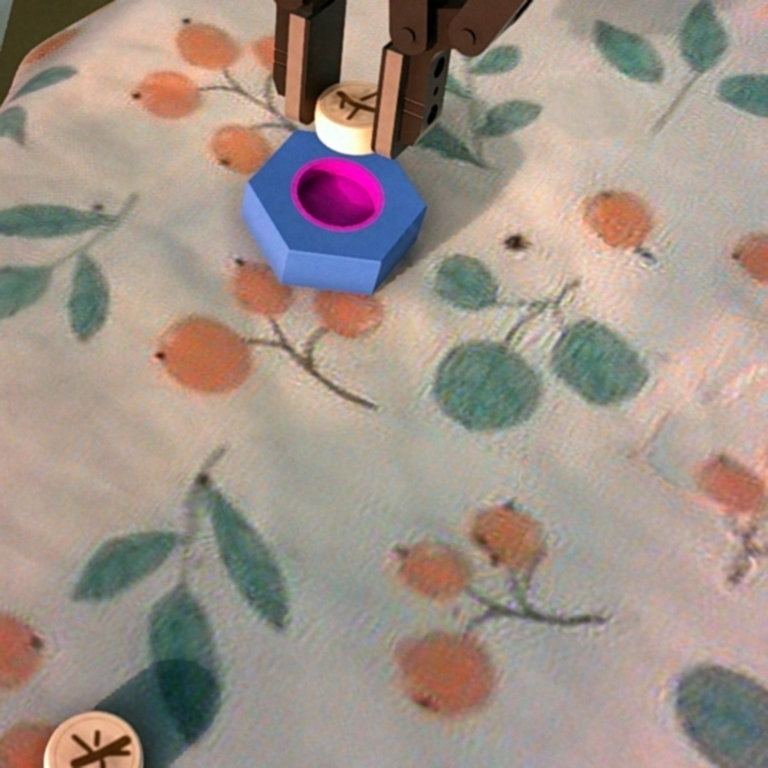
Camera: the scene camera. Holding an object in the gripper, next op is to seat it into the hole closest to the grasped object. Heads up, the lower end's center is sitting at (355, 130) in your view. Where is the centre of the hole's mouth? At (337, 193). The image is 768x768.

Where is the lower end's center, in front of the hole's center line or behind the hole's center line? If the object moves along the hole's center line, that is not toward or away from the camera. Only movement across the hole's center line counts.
behind
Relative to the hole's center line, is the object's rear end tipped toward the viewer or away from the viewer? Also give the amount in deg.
away, 9°
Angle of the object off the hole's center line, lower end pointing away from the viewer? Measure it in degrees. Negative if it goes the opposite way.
-9
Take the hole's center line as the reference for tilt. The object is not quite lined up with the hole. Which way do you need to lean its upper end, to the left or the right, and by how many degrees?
To the right, 9°
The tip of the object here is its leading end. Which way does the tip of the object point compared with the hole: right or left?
Right
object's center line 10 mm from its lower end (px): (357, 104)
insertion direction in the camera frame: [-0.18, 0.54, 0.82]
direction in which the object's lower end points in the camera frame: [-0.05, 0.68, 0.73]
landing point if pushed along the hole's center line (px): (342, 186)
